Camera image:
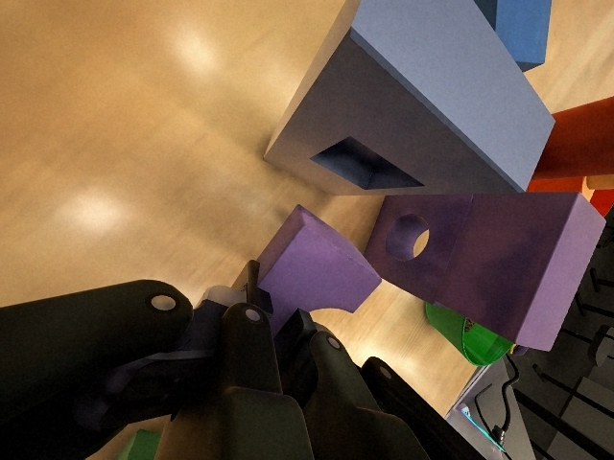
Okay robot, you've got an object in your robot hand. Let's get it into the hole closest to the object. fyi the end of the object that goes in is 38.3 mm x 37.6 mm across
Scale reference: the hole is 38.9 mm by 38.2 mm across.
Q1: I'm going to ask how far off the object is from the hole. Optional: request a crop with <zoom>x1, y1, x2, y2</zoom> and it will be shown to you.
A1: <zoom>190, 0, 560, 370</zoom>
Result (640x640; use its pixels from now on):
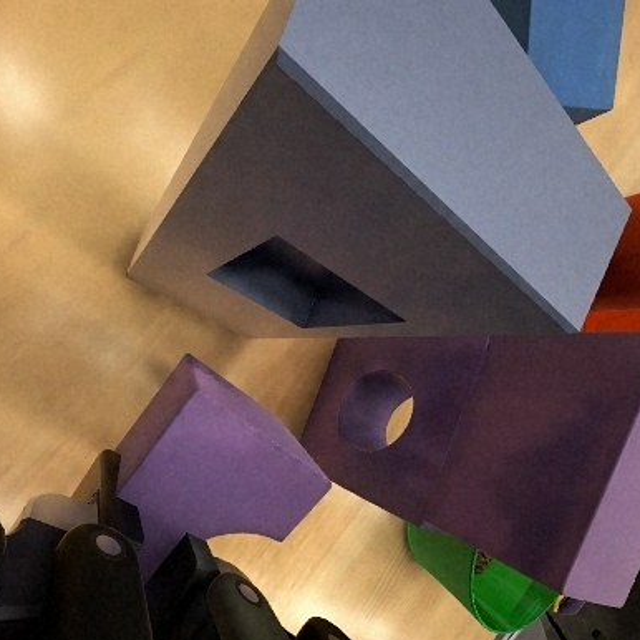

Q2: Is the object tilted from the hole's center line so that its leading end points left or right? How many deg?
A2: 17° right

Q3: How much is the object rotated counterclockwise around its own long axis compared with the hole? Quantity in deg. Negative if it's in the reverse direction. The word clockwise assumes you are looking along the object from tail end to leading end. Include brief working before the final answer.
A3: Across its leading end, its midline runs from (191, 364) to (303, 444)
Matched to the hole, that would run from (192, 367) to (298, 439)
So it's rolled about 8° counterclockwise
So: 8

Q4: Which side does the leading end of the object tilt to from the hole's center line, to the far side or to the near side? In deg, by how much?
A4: 8° to the near side

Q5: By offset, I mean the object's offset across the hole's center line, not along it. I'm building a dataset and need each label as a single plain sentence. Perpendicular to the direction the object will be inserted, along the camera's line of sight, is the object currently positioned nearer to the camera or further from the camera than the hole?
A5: It is positioned nearer to the camera.

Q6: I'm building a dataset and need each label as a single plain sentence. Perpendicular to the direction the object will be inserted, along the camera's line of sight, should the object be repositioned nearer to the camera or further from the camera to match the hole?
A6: It should be repositioned further from the camera.

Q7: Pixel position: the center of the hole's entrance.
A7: (293, 295)

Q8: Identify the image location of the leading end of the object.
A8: (250, 406)

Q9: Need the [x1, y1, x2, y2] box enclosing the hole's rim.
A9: [205, 234, 407, 328]

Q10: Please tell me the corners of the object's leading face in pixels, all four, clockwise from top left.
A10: (186, 350), (280, 418), (337, 483), (198, 386)

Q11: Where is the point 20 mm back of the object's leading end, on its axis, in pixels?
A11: (203, 464)

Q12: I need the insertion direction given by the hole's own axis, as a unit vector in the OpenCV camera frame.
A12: [0.37, -0.93, -0.02]

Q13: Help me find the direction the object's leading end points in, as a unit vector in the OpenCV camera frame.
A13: [0.60, -0.78, -0.19]

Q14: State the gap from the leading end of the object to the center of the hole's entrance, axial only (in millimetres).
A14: 31.4

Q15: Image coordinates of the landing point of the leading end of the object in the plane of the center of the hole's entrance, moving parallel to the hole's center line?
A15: (297, 291)

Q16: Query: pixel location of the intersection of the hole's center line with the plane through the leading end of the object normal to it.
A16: (248, 406)
